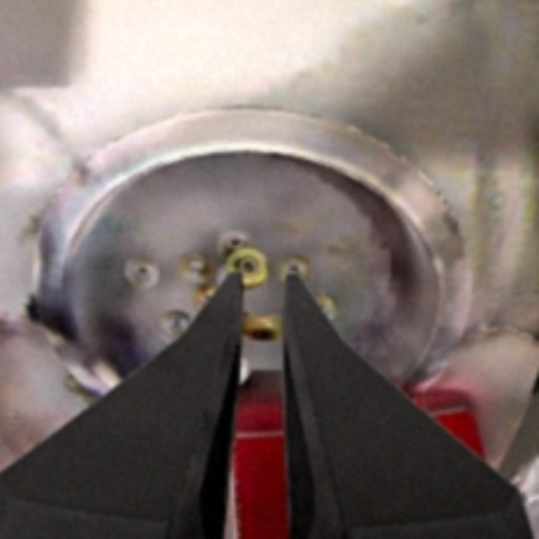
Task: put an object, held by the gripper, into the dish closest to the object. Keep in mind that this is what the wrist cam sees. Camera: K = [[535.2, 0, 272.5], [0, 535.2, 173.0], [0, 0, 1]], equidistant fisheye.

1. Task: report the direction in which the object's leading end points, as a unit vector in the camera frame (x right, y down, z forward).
[0.02, -0.81, 0.59]
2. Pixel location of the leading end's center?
(263, 321)
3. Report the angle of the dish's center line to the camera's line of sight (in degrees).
42 deg
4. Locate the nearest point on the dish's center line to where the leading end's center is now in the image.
(248, 335)
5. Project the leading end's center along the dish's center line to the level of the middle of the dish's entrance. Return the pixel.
(263, 313)
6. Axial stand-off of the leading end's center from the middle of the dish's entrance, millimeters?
3 mm
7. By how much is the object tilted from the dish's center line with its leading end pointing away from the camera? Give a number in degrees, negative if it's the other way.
-29
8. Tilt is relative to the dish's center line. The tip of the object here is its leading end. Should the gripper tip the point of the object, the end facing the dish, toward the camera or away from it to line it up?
Away from it
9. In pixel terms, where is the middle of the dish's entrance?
(248, 327)
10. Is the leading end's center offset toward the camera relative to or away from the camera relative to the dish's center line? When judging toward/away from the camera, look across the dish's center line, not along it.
toward
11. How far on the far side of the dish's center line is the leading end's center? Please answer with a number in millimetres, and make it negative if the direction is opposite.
-5
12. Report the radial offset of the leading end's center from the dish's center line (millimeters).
6 mm
